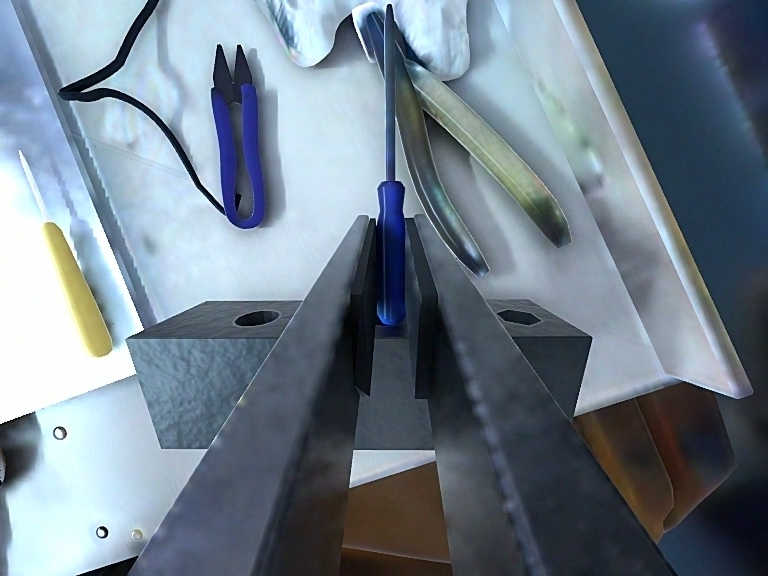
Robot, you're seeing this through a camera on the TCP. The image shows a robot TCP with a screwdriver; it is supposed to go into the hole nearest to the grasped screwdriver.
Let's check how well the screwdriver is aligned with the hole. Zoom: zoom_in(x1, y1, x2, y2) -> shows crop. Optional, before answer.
zoom_in(310, 230, 450, 370)
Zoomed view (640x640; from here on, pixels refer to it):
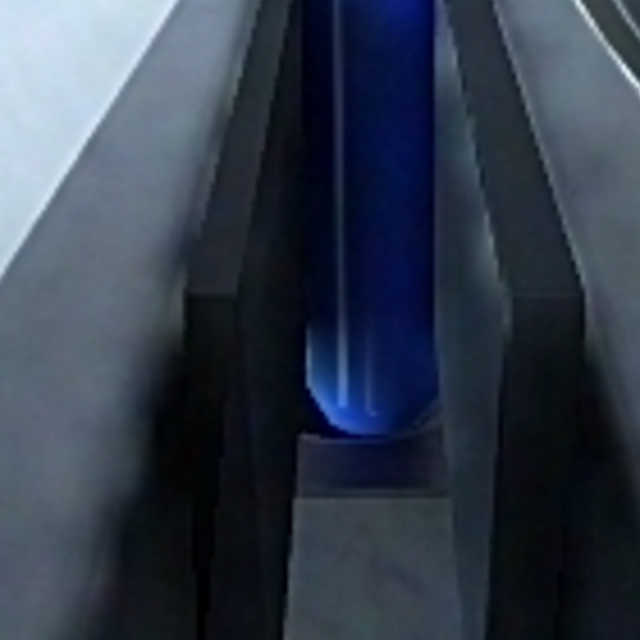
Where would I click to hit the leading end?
(375, 415)
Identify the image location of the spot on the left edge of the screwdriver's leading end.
(318, 416)
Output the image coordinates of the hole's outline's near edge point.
(350, 439)
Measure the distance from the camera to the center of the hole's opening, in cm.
10.3 cm
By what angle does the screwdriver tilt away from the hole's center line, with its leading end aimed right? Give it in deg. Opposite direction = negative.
0
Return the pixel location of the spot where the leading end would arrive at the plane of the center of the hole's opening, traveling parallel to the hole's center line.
(375, 424)
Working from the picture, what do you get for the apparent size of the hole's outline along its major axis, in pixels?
187 px
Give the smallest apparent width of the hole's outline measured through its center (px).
72 px
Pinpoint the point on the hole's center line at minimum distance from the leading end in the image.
(351, 391)
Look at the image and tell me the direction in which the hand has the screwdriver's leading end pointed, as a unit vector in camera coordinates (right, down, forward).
[0.01, 0.96, 0.29]
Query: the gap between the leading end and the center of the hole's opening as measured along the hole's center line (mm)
0.8 mm
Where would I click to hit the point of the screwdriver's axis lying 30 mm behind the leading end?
(373, 60)
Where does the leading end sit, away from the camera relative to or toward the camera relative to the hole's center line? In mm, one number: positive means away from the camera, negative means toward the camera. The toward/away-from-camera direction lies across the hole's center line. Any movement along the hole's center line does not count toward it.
-5.4
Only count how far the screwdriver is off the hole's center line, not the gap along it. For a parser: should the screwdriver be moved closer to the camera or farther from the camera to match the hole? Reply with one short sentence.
It should be moved farther from the camera.
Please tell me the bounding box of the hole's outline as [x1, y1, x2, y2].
[258, 366, 445, 438]
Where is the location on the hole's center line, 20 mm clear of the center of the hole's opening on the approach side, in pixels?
(349, 181)
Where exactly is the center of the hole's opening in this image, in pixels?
(351, 399)
